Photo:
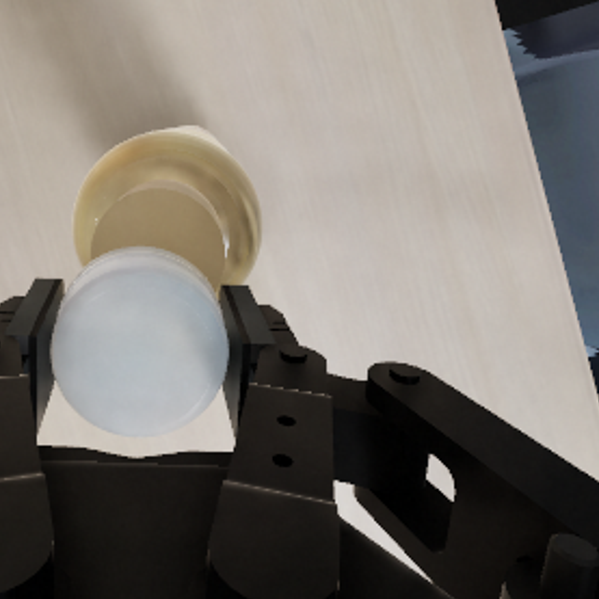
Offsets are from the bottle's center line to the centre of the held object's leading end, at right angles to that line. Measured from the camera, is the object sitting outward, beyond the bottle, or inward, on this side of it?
Outward
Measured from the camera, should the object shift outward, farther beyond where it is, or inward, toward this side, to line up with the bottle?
Inward
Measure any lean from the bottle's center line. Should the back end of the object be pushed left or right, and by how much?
Left, 5°
